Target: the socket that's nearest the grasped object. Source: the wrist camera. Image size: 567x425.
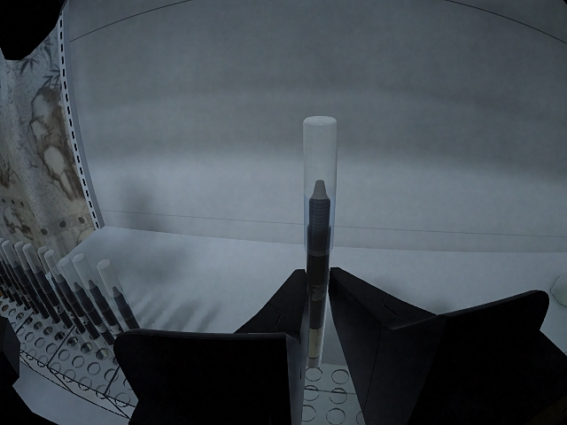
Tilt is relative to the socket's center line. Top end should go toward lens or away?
away
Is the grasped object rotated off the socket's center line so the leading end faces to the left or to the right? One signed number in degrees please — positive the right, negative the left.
0
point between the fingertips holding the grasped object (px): (313, 280)
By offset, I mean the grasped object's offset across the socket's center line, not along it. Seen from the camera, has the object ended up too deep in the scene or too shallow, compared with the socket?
Too deep
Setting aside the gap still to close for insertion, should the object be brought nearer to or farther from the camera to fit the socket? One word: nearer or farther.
nearer
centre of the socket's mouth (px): (310, 392)
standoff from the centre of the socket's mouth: 34.2 mm
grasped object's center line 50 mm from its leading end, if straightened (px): (316, 304)
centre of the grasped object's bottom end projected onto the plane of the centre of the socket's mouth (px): (310, 387)
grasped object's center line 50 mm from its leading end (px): (315, 310)
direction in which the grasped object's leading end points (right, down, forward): [0.05, 0.85, 0.52]
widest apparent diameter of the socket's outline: 18 px
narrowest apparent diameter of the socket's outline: 15 px
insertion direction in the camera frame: [0.04, 0.88, 0.47]
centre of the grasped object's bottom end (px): (312, 362)
